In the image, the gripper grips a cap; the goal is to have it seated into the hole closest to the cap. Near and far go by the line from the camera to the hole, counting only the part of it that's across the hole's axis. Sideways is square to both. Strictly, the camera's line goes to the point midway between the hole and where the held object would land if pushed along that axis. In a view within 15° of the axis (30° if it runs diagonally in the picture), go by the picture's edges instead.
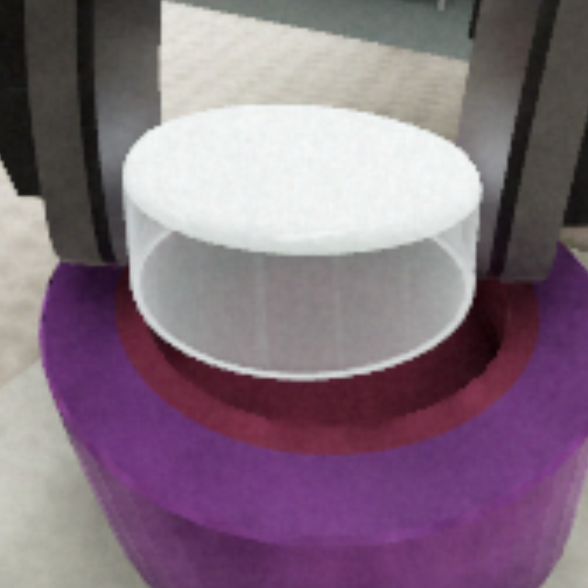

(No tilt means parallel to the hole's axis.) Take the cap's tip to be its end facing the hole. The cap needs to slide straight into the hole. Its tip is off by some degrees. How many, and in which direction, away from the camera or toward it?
6 degrees, toward the camera.
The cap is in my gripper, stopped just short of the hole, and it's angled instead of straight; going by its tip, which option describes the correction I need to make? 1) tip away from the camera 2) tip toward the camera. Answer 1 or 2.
1
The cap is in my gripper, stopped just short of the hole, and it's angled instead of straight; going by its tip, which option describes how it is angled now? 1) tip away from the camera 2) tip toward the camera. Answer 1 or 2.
2
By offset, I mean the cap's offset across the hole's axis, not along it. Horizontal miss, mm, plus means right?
-2.7 mm
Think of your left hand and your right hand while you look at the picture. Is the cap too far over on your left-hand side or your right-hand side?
It's too far over on the left-hand side.
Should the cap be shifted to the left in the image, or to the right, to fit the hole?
It should be shifted to the right.
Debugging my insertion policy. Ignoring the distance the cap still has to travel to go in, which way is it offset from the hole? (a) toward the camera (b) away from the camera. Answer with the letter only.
a
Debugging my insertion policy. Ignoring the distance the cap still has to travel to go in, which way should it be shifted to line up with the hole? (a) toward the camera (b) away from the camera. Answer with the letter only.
b
